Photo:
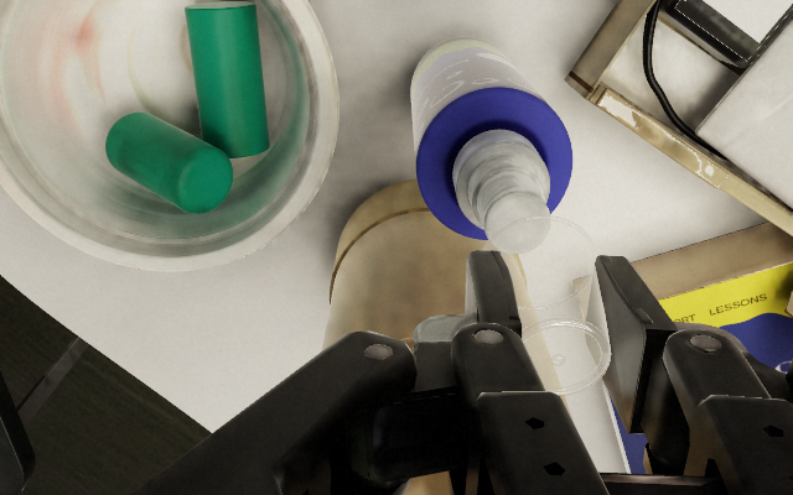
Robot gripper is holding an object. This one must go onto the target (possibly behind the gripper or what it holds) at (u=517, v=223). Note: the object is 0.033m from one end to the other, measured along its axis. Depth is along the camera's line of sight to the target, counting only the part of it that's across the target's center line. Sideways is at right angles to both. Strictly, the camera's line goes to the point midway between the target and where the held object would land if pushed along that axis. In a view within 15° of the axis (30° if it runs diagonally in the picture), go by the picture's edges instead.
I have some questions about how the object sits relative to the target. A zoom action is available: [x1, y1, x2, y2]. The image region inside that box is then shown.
[410, 130, 720, 440]
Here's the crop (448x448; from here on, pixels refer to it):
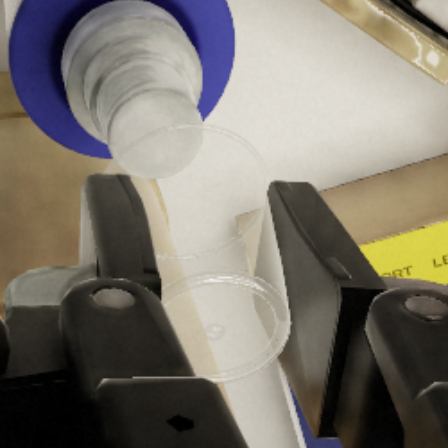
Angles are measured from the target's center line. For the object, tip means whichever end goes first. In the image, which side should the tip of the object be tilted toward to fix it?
Left
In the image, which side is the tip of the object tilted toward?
Right
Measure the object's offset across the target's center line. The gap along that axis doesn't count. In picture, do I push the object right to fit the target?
No
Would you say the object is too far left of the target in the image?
No
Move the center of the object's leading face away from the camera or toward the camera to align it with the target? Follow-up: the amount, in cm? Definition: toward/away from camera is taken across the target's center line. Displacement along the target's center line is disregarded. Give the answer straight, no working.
Toward, 0.29 cm
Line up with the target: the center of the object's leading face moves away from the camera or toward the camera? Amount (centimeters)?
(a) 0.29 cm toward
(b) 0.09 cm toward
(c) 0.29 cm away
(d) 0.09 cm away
a
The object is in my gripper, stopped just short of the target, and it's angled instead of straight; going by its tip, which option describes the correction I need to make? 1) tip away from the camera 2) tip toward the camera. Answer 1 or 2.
1
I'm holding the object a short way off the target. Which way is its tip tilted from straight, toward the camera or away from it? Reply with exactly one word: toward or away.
toward
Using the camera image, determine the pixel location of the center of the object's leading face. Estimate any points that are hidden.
(183, 192)
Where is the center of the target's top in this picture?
(155, 135)
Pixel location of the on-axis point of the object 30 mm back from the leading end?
(211, 317)
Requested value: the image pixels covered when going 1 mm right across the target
5.7
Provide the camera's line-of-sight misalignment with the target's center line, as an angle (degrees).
22°
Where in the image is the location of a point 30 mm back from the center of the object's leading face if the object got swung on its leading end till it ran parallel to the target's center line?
(219, 279)
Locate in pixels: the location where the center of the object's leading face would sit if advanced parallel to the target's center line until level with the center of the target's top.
(164, 147)
